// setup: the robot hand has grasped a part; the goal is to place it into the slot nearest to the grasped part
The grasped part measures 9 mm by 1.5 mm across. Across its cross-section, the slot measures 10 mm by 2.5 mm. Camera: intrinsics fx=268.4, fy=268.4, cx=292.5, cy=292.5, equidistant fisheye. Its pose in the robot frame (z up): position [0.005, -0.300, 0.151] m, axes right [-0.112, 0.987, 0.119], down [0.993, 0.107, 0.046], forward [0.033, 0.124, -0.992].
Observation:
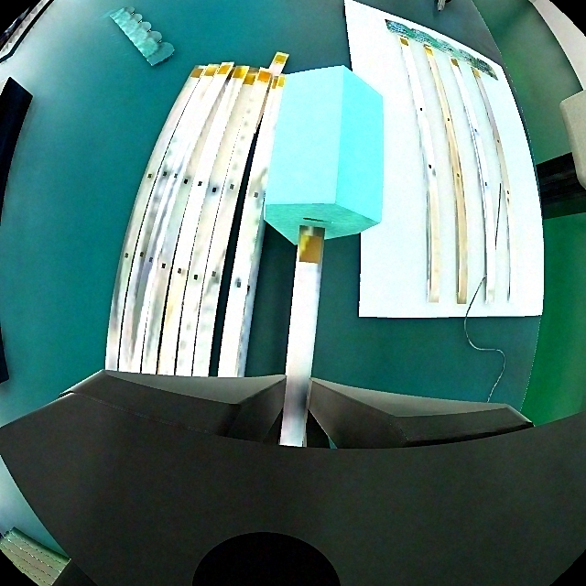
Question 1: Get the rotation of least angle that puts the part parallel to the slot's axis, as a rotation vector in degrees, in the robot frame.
[0, 2, -1]
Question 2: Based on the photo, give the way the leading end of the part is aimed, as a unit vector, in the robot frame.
[-1.00, -0.01, -0.04]
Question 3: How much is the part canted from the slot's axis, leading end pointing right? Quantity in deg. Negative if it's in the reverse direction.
-1
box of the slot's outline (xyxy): [302, 217, 333, 223]
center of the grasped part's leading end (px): (312, 226)
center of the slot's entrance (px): (318, 220)
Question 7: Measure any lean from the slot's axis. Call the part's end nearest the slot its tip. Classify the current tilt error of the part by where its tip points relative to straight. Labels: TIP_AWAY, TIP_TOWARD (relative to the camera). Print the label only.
TIP_AWAY
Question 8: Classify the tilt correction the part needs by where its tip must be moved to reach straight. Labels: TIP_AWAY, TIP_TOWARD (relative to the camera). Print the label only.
TIP_TOWARD
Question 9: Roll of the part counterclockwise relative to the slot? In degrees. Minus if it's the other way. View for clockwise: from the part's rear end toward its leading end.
7
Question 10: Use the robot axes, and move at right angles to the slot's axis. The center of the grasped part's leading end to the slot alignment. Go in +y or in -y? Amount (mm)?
+y, 1 mm
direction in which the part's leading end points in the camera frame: [0.10, -1.00, 0.00]
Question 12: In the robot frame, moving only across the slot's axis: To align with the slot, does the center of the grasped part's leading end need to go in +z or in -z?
+z
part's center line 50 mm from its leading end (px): (298, 367)
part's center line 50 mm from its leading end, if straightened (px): (296, 365)
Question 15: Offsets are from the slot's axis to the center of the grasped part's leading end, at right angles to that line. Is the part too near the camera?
No
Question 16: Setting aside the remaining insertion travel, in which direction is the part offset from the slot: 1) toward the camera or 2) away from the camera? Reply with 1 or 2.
2
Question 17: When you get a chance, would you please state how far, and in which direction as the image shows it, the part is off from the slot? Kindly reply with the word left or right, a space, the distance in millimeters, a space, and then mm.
left 2 mm
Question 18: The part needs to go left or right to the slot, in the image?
Right
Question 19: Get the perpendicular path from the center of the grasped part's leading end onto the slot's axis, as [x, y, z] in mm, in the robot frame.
[0.0, 0.7, 6.1]
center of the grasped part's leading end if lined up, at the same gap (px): (317, 223)
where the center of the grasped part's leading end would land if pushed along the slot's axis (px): (312, 223)
